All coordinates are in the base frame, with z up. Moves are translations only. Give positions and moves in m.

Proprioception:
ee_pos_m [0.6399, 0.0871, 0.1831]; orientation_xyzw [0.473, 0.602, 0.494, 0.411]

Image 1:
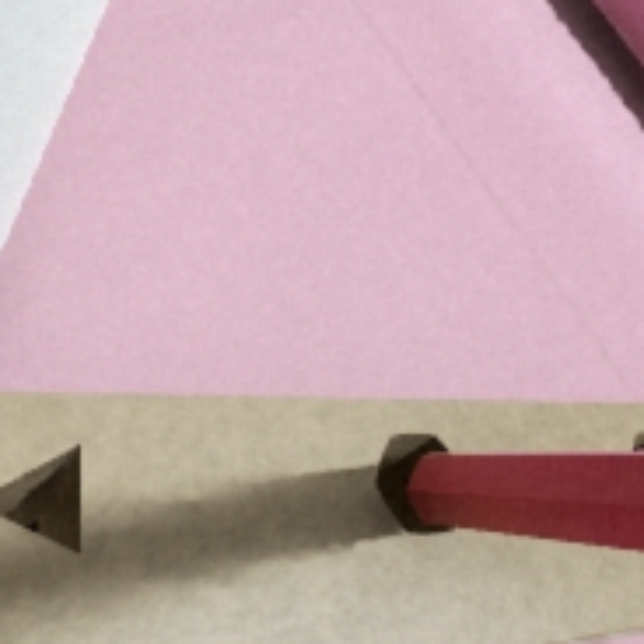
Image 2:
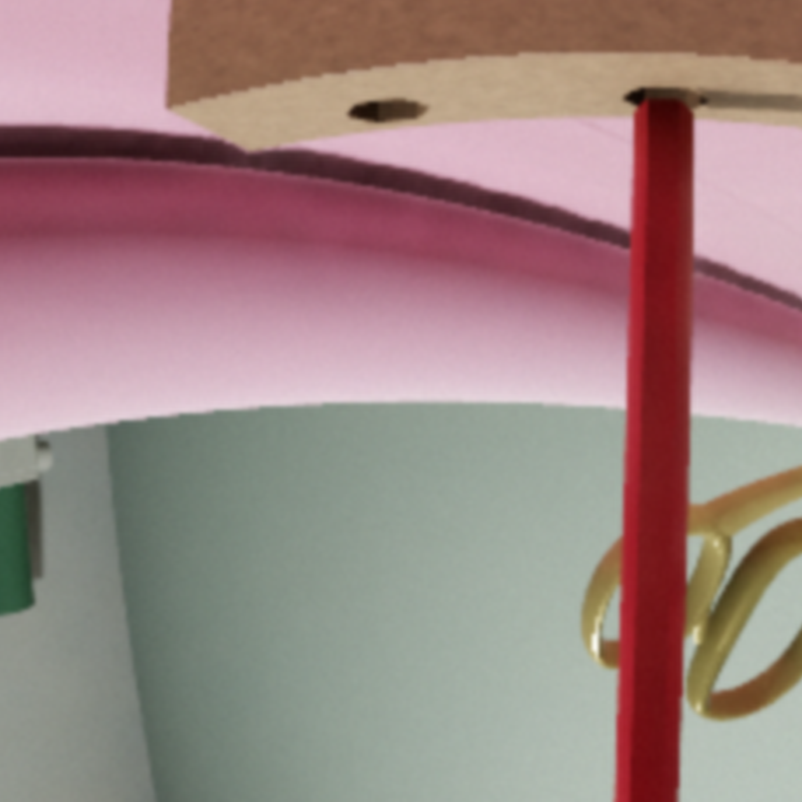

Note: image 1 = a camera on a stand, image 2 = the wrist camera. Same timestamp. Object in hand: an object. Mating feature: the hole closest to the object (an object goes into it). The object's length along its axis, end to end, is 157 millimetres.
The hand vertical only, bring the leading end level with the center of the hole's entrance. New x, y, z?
[0.6399, 0.0871, 0.1802]
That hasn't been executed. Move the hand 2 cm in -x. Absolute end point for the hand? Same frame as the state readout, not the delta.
[0.6199, 0.0871, 0.1831]
